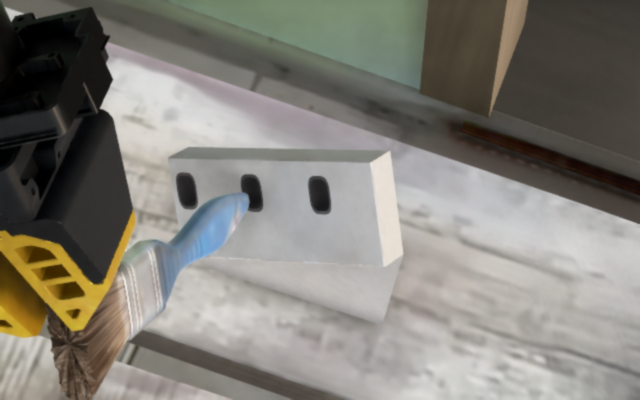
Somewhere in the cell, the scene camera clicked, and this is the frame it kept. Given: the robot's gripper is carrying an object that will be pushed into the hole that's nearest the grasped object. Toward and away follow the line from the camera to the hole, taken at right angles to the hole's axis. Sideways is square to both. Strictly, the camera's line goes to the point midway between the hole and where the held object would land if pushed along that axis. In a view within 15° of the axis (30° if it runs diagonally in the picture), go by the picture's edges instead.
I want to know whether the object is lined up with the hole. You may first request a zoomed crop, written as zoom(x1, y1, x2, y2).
zoom(160, 130, 270, 240)
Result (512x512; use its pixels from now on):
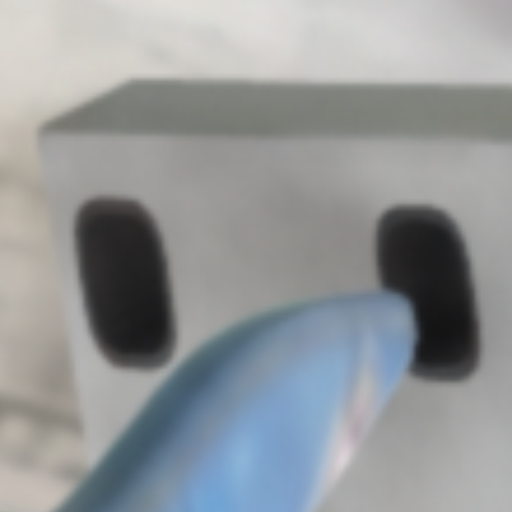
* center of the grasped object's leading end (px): [396, 316]
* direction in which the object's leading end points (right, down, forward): [0.30, -0.28, 0.91]
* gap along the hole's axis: 8.3 mm
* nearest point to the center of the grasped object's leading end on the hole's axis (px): [380, 321]
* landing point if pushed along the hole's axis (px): [444, 289]
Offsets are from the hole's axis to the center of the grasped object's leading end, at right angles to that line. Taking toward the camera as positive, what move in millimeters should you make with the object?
-1.9 mm
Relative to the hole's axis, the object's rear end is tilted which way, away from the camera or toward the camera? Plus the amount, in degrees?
12° toward
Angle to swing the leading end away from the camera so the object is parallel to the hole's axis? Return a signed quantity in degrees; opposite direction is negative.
-12
